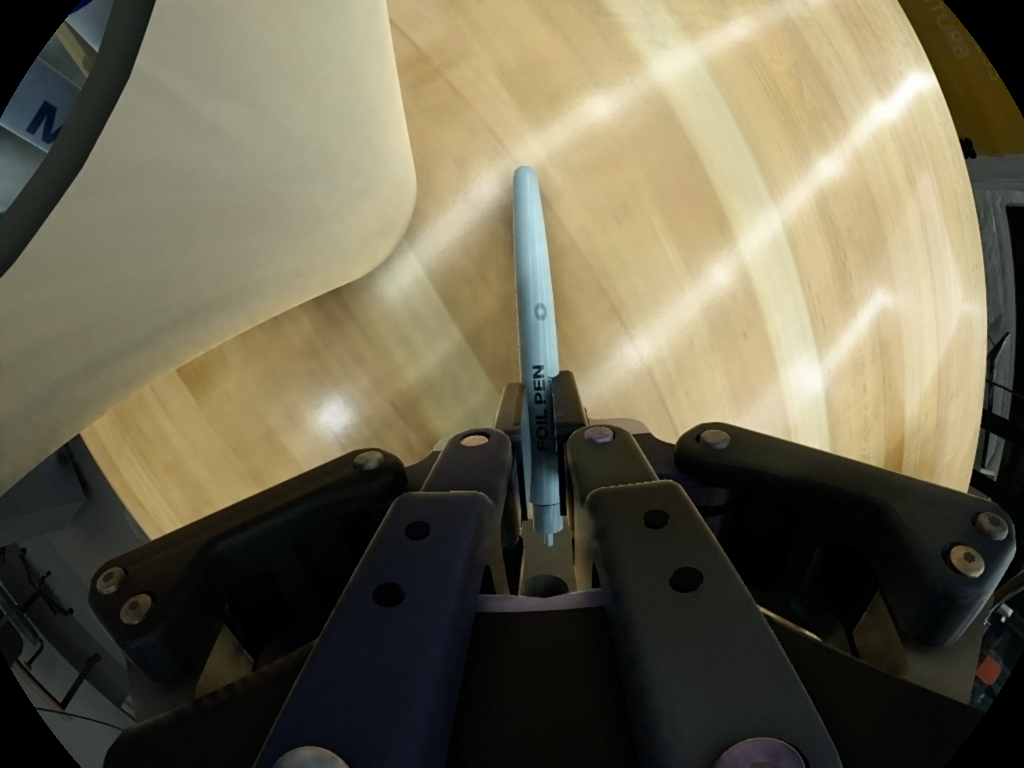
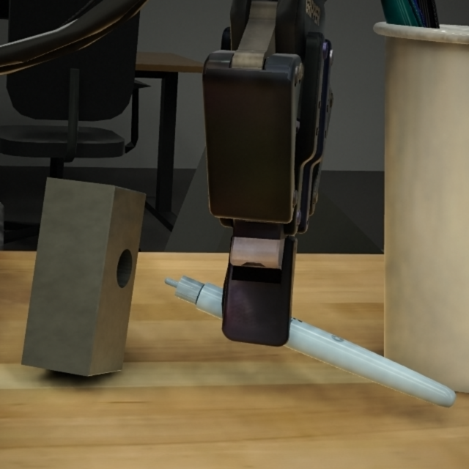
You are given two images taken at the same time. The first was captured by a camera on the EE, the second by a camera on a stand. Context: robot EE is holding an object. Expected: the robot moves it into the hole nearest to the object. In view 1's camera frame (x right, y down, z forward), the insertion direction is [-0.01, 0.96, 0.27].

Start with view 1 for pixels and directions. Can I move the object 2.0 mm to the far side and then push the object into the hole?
Not yet. That move goes the wrong way. Tilt the object's back end 6° right and 15° to the near side, pivoting on its leading end. Shift the object 2.0 mm to the near side. Then slide it straight in.
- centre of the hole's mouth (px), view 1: (545, 589)
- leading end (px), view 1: (548, 546)
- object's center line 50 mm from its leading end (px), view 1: (539, 372)
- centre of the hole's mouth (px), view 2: (124, 268)
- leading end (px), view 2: (164, 279)
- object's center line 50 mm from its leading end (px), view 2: (291, 333)
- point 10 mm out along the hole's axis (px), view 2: (149, 272)
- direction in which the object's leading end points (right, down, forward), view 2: [-0.91, -0.37, 0.17]
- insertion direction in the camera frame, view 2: [-0.95, -0.13, 0.28]
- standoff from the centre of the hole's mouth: 16.1 mm
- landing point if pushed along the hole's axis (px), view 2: (123, 273)
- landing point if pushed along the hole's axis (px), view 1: (545, 585)

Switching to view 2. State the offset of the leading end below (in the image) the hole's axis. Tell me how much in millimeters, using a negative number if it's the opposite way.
2.0

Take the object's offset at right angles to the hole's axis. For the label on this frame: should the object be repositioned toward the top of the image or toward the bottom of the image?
Top
